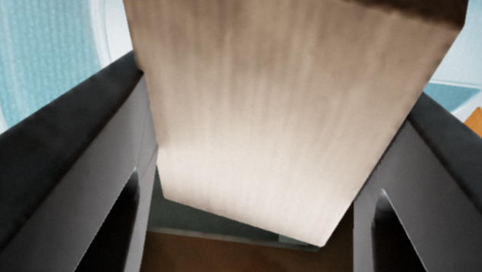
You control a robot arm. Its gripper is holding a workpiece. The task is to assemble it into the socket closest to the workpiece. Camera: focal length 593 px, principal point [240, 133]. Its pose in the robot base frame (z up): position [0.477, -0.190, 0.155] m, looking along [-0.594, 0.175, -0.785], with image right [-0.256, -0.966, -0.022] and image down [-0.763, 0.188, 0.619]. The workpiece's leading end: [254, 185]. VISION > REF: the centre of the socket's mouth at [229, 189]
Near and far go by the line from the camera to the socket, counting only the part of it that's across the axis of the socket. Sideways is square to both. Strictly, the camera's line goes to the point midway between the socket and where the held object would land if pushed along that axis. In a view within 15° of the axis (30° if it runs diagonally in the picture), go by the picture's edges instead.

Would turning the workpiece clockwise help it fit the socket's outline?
No.

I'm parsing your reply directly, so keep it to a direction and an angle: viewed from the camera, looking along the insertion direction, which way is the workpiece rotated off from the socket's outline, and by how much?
clockwise 12°

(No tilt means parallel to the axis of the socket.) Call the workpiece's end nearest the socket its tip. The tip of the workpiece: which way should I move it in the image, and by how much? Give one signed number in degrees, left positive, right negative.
6°

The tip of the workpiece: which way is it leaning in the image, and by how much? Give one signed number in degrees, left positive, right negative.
-6°

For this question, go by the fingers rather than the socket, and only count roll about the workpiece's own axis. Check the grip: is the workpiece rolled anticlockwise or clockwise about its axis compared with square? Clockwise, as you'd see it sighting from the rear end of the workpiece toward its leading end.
Clockwise

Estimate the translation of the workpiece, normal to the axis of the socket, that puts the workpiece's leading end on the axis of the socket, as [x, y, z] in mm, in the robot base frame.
[1.6, 3.2, -0.2]

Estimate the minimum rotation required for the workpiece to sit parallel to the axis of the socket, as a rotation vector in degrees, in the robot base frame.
[2, -2, -5]

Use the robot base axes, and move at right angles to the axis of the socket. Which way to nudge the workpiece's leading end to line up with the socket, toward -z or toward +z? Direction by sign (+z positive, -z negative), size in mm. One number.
-0.2

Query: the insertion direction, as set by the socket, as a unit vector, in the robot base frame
[-0.81, 0.37, -0.46]

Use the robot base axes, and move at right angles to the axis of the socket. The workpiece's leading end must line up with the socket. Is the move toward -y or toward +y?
+y
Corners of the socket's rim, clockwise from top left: [151, 136], [313, 158], [310, 245], [136, 224]
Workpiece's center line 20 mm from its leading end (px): [263, 132]
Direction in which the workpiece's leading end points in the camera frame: [-0.04, 0.44, 0.90]

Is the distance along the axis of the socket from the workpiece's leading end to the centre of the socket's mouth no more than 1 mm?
No
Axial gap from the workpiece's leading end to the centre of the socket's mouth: 4.6 mm
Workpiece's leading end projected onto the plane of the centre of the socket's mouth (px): [249, 193]
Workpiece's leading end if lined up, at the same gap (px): [233, 181]
